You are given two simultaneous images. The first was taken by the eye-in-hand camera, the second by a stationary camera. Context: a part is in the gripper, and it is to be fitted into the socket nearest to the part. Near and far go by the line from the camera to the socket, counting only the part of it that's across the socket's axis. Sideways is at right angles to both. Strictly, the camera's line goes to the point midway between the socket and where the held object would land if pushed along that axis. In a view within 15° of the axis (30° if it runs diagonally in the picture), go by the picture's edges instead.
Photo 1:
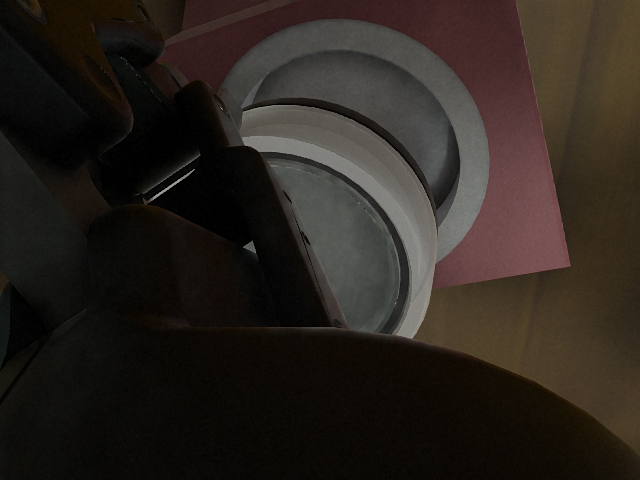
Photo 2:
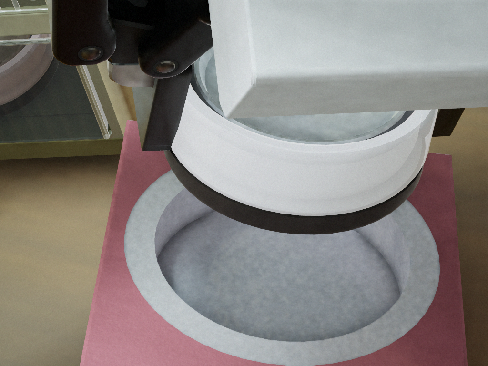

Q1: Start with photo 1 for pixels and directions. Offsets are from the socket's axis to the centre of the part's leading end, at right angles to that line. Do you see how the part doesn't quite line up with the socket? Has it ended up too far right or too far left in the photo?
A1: It's ended up too far left.
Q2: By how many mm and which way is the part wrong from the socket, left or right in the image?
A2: 1.8 mm left
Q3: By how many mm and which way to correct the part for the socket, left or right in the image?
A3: 1.8 mm right
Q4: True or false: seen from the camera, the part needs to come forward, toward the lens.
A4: True
